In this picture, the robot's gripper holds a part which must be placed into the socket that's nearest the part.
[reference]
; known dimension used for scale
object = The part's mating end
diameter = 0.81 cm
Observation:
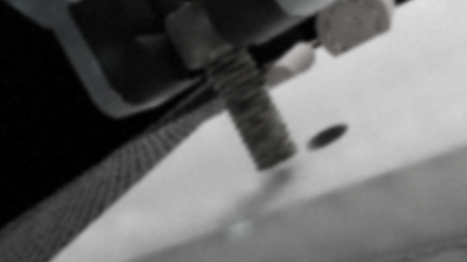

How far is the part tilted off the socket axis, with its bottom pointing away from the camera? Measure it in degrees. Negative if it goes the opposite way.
-9
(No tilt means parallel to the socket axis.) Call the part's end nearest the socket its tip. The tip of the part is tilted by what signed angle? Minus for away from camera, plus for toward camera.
+9°
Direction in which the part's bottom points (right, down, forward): [0.46, 0.88, 0.12]
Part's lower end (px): [278, 160]
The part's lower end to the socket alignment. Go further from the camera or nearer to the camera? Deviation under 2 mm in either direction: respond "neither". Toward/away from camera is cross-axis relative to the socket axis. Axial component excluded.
Further
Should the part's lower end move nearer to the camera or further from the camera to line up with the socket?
Further
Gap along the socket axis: 2.4 mm
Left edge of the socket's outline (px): [303, 149]
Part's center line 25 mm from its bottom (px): [208, 26]
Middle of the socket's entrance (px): [325, 137]
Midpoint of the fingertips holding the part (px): [226, 68]
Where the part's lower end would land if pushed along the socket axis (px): [285, 172]
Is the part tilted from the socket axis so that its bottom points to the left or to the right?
Left
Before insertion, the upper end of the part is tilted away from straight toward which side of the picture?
Right
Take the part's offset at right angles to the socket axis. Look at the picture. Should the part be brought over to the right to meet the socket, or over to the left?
right
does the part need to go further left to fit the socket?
no
